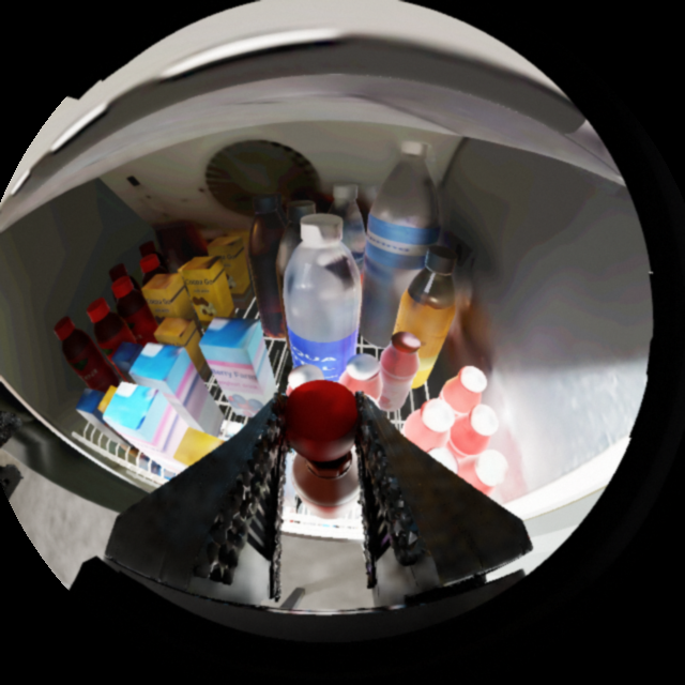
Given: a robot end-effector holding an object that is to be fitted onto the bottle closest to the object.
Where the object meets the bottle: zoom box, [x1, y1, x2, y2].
[260, 350, 400, 490]
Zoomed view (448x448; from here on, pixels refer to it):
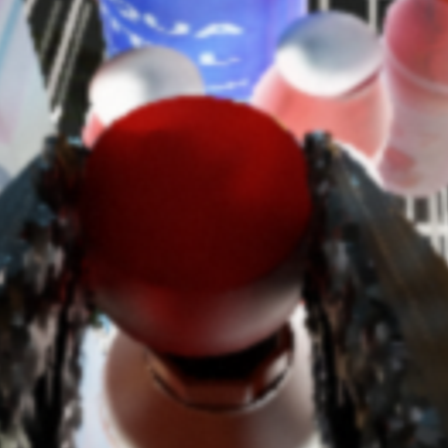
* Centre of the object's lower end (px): (198, 249)
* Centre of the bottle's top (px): (216, 317)
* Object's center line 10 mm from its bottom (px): (196, 209)
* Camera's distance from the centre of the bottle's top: 13.4 cm
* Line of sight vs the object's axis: 29.5°
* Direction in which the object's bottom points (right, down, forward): [-0.04, 0.75, 0.66]
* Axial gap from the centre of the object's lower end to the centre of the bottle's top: 26.1 mm
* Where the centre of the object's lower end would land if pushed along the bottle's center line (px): (203, 319)
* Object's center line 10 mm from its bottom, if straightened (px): (195, 214)
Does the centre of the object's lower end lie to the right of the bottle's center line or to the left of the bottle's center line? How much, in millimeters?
2.2 mm left
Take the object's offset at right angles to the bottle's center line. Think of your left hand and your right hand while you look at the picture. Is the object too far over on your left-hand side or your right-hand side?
It's too far over on the left-hand side.
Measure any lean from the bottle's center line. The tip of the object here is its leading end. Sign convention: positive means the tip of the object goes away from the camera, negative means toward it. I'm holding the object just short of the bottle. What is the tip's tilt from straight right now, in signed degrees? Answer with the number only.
-3.7
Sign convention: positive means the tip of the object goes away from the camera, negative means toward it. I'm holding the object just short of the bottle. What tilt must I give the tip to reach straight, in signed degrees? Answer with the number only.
3.7
